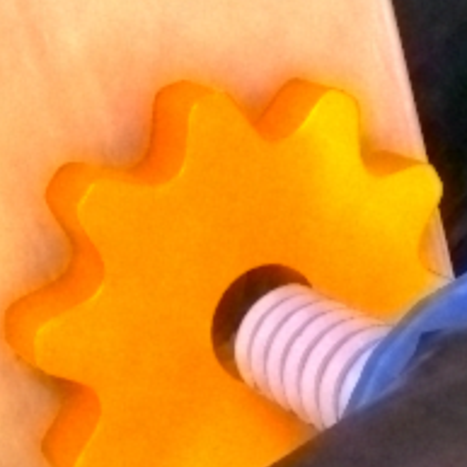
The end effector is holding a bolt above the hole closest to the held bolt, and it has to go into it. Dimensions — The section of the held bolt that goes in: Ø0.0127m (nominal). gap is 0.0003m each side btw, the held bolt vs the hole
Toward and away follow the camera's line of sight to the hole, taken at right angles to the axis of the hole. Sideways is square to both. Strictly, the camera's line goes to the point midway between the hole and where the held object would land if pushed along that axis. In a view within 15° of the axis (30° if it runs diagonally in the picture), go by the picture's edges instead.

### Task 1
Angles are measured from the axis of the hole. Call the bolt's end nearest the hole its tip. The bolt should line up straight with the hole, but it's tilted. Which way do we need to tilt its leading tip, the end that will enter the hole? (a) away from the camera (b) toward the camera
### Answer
b
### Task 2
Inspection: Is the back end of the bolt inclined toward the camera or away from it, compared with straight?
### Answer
The back end is inclined 5° toward the camera.
